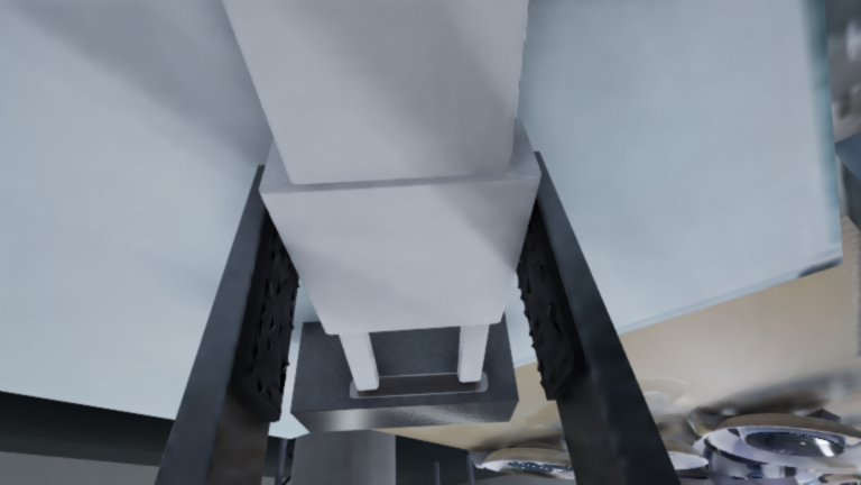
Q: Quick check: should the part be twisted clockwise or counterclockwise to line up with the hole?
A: clockwise
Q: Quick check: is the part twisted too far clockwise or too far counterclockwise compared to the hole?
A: counterclockwise
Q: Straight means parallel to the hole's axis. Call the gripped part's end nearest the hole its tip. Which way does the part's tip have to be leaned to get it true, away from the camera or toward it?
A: Away
